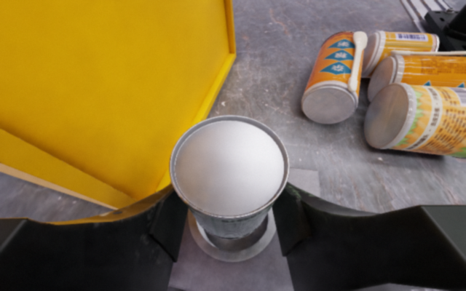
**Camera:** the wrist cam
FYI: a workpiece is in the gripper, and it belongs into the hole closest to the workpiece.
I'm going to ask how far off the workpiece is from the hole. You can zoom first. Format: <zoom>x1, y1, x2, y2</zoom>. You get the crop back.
<zoom>150, 101, 340, 291</zoom>
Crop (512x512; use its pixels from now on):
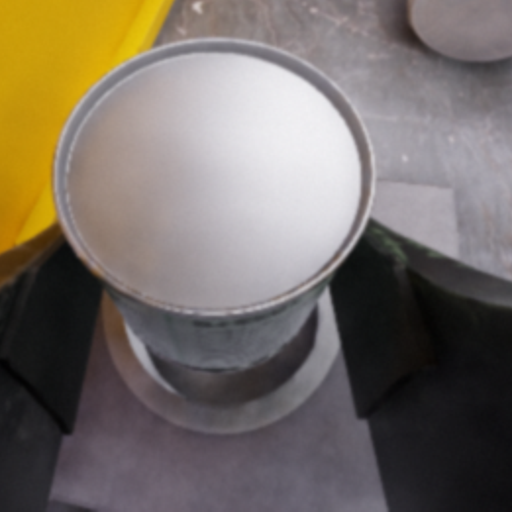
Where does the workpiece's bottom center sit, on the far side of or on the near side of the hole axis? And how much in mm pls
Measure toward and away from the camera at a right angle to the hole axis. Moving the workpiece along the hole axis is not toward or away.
far side, 4.4 mm
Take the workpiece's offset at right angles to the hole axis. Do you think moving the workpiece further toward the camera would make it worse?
No
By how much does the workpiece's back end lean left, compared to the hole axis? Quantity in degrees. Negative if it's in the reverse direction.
-6
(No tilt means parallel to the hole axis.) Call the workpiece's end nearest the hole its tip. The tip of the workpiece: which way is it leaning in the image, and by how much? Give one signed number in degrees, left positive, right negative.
6°
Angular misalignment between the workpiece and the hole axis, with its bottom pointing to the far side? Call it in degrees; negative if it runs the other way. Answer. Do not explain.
-1
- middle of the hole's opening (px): (222, 287)
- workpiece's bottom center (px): (216, 258)
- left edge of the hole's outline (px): (124, 323)
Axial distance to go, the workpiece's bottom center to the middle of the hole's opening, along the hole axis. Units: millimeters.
Can't tell exactly from nearly end-on: about 12 to 30 mm. A look from the side would help.
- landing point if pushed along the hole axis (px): (221, 273)
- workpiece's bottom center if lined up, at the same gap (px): (217, 272)
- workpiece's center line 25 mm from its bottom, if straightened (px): (207, 230)
